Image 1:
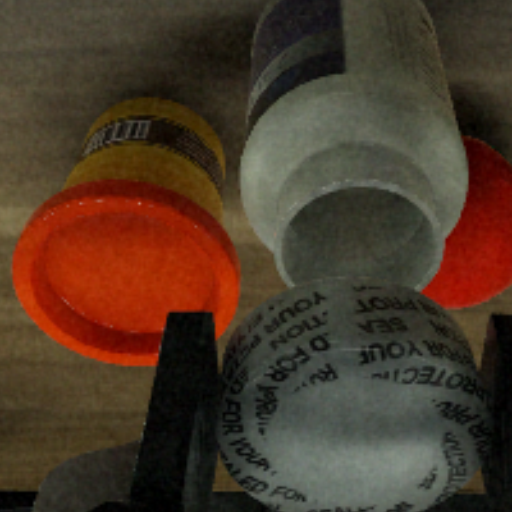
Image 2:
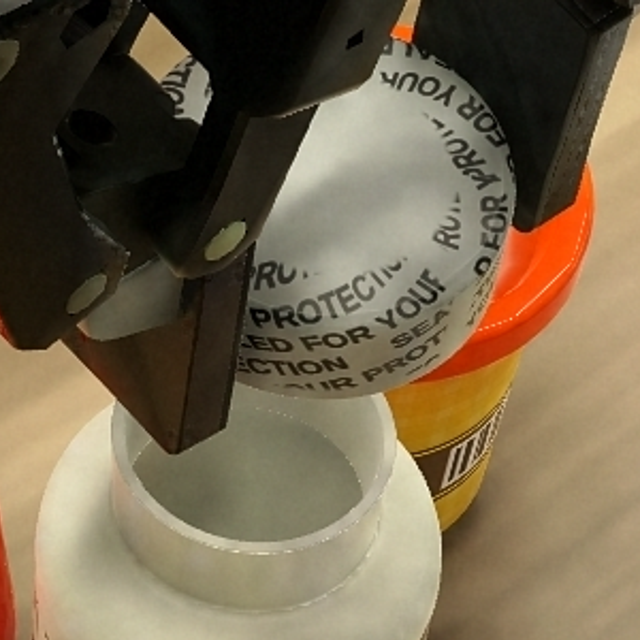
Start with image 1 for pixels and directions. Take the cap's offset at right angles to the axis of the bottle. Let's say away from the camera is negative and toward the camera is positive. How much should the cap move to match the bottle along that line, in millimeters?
-2 mm
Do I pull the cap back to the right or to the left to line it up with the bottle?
right
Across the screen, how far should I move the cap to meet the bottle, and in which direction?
4 mm to the right
